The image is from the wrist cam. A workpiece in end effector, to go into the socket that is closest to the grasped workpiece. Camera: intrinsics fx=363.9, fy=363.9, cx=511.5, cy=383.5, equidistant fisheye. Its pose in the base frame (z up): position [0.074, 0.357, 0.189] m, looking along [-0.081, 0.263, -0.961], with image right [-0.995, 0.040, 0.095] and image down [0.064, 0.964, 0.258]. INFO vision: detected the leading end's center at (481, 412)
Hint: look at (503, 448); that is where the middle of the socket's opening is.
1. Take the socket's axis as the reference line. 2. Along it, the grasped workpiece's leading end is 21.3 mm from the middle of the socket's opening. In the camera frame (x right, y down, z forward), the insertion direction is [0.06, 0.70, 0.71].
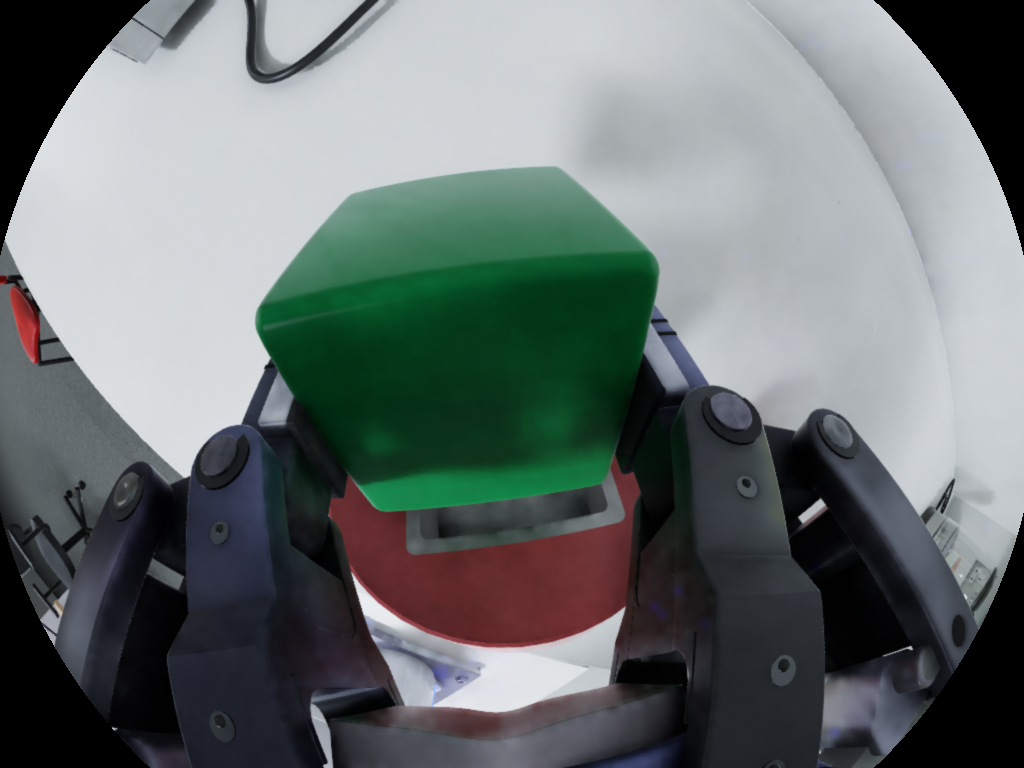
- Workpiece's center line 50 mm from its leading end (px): (449, 207)
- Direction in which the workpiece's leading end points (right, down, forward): [0.05, 0.70, 0.71]
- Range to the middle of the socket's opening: 10.8 cm
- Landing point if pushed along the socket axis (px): (491, 459)
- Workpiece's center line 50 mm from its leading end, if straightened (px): (446, 207)
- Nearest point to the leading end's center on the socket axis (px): (496, 400)

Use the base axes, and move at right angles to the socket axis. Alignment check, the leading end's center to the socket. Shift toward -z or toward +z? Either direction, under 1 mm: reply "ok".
-z

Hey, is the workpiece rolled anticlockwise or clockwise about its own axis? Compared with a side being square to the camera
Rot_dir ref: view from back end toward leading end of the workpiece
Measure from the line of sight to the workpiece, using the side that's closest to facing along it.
Clockwise

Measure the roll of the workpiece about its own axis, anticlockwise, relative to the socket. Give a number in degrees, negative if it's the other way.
-1

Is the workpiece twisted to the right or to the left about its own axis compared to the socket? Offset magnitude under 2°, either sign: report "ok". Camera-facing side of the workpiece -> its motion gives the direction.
ok

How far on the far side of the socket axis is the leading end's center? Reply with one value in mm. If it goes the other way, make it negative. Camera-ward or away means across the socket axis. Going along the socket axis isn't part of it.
-3

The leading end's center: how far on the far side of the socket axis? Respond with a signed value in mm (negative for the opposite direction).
-3

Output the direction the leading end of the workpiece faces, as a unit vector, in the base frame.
[-0.07, 0.86, -0.50]

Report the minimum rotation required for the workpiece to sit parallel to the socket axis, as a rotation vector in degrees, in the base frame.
[0, 0, 0]

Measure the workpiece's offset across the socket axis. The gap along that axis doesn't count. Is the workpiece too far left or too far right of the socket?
left

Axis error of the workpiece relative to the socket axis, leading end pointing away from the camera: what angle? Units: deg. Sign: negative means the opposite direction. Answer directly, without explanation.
0
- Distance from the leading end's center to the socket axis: 5 mm
